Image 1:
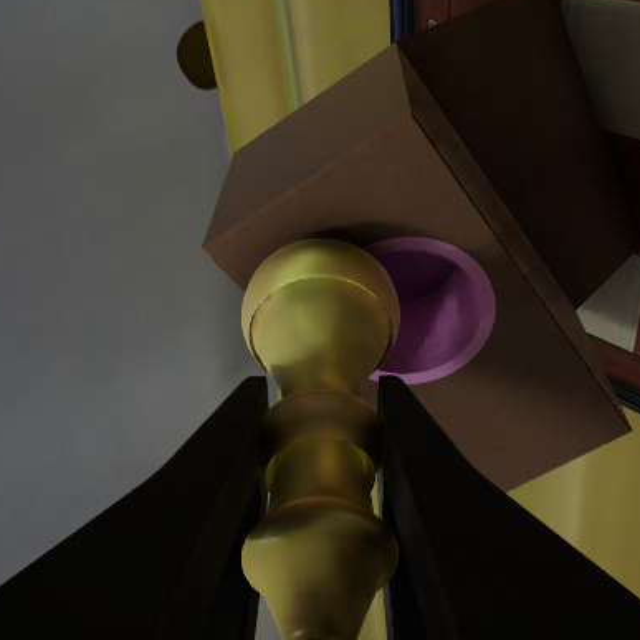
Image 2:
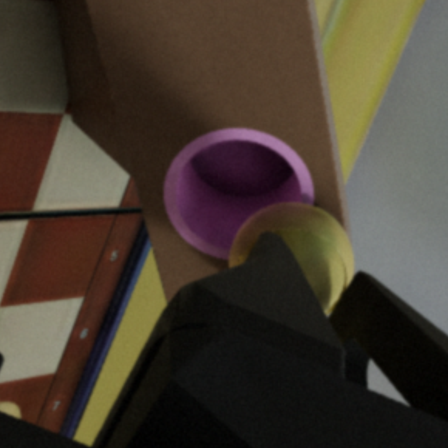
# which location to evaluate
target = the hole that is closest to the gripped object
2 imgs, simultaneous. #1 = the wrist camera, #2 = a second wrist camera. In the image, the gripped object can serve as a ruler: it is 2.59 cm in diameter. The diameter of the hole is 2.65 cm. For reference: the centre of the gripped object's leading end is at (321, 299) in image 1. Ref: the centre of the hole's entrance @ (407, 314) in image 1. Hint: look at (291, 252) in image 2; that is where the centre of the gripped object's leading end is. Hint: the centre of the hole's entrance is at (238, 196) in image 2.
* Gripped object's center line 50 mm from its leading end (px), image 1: (320, 548)
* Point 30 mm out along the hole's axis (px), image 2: (230, 274)
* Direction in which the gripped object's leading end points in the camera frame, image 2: [0.09, -0.44, 0.89]
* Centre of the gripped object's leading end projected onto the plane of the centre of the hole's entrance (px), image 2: (291, 244)
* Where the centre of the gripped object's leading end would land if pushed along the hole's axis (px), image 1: (321, 288)
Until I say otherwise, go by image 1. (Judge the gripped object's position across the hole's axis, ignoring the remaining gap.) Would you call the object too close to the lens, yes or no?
Yes
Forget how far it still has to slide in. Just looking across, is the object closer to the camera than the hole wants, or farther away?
closer
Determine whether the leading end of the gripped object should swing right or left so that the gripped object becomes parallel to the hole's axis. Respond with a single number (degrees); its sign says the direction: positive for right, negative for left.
2
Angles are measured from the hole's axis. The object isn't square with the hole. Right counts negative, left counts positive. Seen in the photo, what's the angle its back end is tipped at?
-2°
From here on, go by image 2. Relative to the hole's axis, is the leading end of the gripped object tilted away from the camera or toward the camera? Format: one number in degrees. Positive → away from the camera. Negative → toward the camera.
2
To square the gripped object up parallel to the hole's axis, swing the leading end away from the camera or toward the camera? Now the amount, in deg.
Toward, 2 degrees
